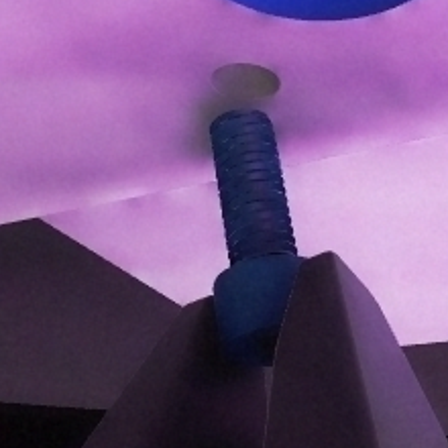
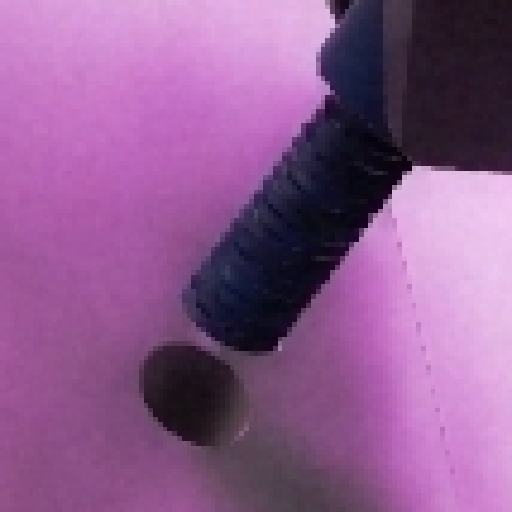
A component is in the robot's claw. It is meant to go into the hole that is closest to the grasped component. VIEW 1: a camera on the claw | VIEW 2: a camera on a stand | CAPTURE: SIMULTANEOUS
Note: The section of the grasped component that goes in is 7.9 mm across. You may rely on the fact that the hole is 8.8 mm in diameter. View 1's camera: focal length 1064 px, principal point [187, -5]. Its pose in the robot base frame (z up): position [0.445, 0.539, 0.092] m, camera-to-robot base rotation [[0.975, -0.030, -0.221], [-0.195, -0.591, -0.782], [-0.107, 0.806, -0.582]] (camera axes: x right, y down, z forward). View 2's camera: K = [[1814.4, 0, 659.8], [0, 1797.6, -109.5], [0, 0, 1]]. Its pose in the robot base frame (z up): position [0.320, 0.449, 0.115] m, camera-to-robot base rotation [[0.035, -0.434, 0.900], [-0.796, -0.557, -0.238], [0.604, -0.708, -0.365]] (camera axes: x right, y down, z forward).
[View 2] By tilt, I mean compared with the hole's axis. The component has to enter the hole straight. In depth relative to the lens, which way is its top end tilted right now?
Away from the lens

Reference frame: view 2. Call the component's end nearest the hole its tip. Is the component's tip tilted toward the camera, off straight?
Yes.
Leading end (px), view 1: [240, 125]
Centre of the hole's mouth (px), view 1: [245, 83]
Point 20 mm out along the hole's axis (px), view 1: [232, 228]
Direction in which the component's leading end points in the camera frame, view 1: [-0.12, -0.78, 0.62]
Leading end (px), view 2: [229, 318]
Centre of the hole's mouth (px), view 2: [197, 393]
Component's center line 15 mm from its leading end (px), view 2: [349, 158]
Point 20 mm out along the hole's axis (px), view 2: [346, 218]
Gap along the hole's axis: 7 mm
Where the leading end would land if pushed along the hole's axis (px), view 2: [178, 379]
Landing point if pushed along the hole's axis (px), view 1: [245, 76]
